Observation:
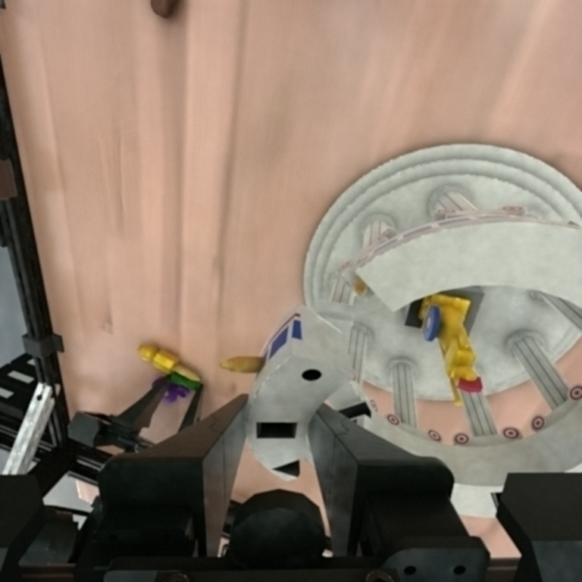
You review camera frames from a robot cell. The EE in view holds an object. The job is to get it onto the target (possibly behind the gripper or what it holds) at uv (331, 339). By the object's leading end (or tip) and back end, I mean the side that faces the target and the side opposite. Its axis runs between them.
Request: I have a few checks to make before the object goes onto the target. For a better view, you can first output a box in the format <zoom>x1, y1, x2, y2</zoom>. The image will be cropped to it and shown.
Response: <zoom>200, 250, 450, 500</zoom>
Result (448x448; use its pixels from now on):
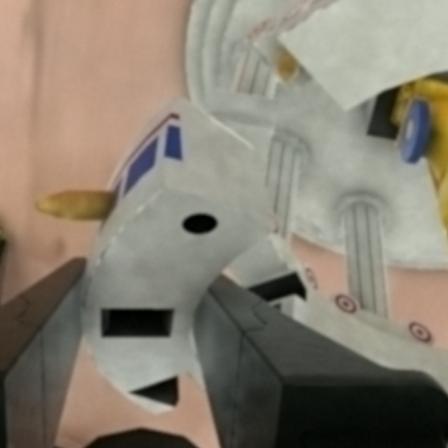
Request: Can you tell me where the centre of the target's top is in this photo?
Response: [235, 160]
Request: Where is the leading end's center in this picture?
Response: [165, 234]
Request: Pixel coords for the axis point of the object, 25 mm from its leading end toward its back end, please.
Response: [168, 316]
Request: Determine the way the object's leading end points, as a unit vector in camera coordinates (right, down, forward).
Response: [-0.03, -0.64, 0.77]
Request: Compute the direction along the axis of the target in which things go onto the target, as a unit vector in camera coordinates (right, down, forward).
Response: [0.25, -0.41, 0.88]
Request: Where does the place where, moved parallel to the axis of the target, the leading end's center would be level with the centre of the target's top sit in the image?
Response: [195, 155]
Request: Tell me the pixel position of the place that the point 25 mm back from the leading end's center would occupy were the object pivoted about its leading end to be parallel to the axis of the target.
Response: [142, 298]
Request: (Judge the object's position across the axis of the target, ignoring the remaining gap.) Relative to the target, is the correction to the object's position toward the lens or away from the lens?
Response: Toward the lens
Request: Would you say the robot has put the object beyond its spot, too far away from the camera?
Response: Yes
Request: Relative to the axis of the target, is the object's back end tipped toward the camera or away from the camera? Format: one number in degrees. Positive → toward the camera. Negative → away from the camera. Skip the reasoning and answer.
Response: -11.8
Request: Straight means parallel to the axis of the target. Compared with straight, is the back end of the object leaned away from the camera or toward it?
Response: Away from the camera
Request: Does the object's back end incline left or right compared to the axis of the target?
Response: right
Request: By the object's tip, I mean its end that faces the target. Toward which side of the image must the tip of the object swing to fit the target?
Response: Right
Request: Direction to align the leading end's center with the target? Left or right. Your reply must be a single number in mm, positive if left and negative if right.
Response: -14.1
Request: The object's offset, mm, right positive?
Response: -14.1 mm
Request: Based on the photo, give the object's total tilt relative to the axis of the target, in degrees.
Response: 21.6 degrees
